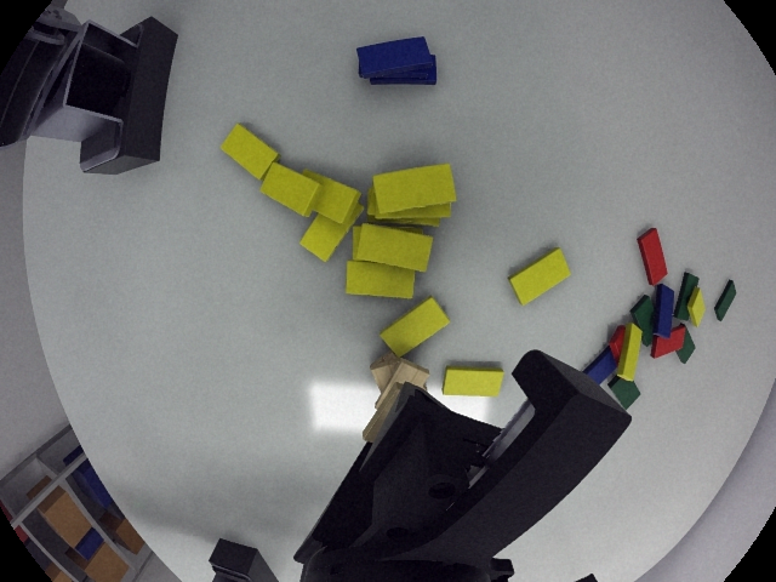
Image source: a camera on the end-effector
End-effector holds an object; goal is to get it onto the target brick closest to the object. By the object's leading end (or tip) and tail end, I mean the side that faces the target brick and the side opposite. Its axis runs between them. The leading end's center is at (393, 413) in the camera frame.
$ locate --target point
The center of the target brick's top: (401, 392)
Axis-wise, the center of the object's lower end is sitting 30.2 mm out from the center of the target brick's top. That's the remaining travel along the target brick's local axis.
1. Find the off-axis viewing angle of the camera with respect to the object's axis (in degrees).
42.5 degrees

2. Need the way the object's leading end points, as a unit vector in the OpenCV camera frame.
[-0.14, -0.32, 0.94]

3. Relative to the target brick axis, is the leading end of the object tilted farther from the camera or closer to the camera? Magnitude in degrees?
Closer, 5.8 degrees

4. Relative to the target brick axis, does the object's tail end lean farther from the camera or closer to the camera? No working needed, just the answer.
Farther

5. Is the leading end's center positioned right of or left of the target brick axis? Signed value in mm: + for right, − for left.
-4.2

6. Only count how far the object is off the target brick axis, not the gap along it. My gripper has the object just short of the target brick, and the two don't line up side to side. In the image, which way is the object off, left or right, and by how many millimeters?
Left, 4.2 mm

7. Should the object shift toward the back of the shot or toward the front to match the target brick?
Toward the back

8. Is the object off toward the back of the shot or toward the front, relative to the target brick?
Toward the front
